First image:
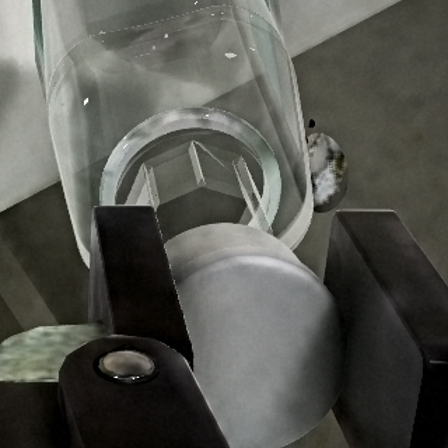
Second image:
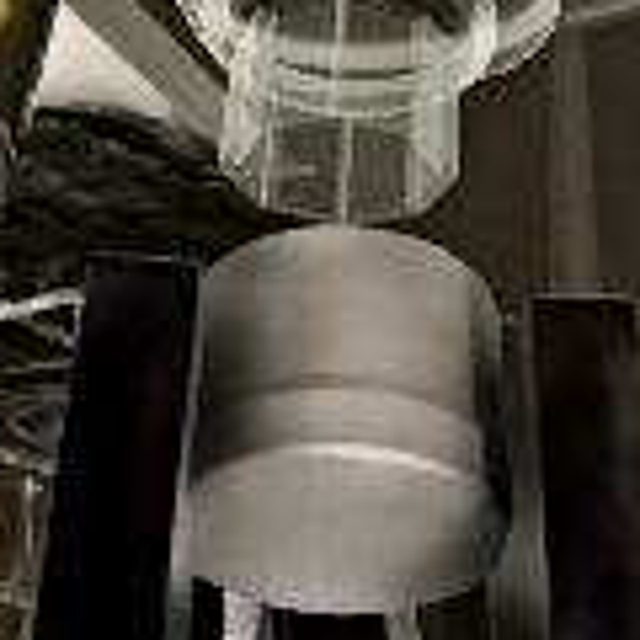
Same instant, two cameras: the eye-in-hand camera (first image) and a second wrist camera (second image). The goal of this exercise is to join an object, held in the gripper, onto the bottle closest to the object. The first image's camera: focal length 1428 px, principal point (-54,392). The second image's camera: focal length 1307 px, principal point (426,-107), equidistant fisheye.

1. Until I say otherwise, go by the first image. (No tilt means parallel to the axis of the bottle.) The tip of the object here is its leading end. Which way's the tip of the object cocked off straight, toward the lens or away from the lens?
Away

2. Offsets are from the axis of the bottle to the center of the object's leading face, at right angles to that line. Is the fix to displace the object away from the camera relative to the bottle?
No

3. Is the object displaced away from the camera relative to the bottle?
Yes

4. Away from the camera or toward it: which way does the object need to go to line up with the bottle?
toward

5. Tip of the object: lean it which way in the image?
Right

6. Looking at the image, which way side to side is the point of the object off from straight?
Left

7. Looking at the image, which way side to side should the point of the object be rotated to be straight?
Right
